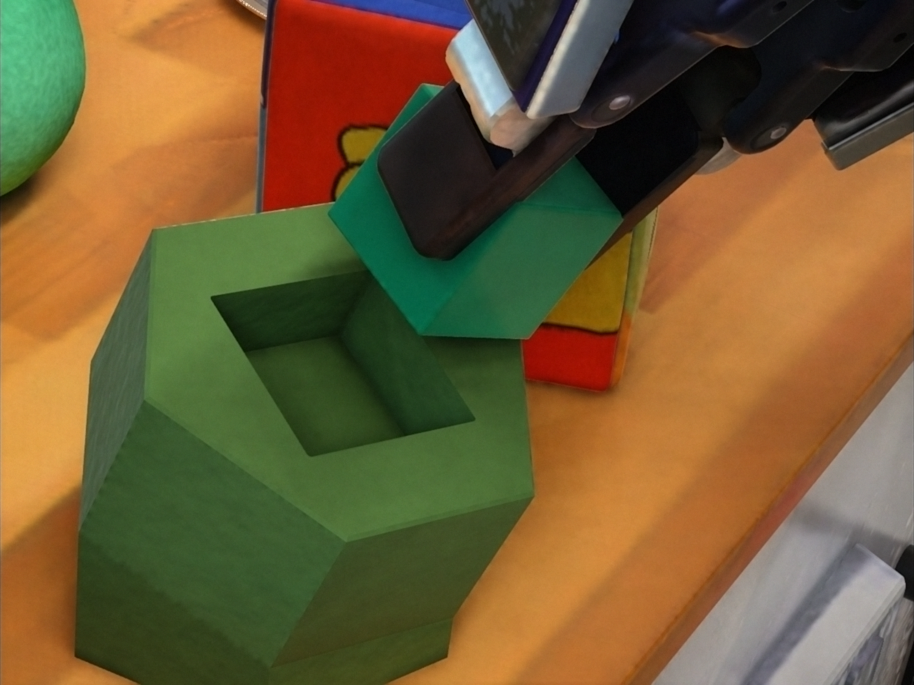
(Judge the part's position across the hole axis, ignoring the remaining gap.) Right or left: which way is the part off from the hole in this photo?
It's off to the right.

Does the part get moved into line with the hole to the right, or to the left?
left

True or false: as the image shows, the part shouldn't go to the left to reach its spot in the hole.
False

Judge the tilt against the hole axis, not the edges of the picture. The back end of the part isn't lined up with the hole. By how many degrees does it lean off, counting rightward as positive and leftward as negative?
+7°

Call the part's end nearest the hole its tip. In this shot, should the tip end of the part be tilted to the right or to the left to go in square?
It should be tilted to the right.

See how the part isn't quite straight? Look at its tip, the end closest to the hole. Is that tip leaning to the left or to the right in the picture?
Left

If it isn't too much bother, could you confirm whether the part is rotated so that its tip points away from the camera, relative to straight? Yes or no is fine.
No

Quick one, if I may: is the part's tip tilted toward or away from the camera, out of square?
Toward

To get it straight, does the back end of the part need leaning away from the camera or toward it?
Toward the camera

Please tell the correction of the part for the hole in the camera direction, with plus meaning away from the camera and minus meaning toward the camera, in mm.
-18.2 mm

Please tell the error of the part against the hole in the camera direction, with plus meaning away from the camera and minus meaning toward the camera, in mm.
+18.2 mm
